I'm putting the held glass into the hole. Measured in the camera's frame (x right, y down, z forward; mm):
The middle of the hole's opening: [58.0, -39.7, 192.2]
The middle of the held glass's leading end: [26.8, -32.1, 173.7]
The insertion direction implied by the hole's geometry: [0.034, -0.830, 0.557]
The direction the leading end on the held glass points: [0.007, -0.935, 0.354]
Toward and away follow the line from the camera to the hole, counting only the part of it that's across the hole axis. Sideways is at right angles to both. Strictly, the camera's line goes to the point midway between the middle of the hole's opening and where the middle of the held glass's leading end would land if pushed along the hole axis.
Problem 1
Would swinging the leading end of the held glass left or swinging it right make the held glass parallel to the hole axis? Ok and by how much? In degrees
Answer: 2° left
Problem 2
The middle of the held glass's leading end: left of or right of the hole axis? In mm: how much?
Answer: 26 mm left
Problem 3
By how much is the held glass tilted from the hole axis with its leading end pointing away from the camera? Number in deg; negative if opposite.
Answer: -13
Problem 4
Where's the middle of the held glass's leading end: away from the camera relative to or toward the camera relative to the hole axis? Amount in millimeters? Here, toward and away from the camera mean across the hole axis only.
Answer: 19 mm toward
